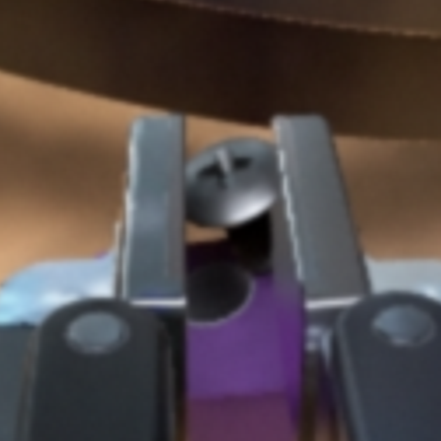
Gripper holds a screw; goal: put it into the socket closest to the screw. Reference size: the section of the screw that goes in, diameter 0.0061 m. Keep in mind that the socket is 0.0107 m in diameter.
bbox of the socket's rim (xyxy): [174, 264, 251, 323]
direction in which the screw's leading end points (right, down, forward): [0.28, 0.78, 0.57]
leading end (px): [263, 261]
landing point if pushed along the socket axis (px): [267, 272]
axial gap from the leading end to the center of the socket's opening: 2.1 mm
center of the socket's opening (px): [212, 293]
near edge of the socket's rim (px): [222, 319]
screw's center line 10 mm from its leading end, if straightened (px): [243, 208]
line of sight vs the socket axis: 47°
